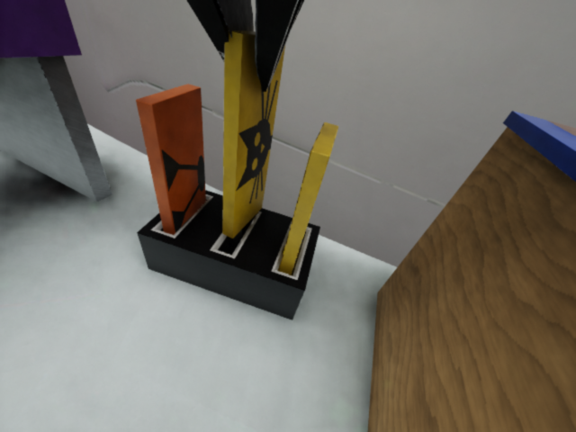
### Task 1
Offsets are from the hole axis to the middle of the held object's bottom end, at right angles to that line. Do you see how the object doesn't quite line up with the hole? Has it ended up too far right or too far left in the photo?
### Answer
It's ended up too far right.
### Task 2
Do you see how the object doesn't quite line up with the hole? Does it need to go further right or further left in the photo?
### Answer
It needs to go further left.
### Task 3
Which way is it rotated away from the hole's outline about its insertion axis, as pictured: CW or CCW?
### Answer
CW
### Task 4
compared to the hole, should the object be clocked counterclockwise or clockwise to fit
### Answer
counterclockwise
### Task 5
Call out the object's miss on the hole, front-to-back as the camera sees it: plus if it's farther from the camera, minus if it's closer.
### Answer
+7.6 mm
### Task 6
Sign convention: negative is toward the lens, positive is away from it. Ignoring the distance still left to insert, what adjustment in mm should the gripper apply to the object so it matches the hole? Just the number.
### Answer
-7.6
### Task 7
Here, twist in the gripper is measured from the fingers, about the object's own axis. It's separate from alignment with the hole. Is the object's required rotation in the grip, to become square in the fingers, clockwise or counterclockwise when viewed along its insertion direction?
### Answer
Counterclockwise
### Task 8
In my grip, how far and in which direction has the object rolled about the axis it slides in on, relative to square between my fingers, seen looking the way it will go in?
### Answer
13° clockwise
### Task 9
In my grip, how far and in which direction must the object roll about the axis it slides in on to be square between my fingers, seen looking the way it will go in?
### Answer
13° counterclockwise
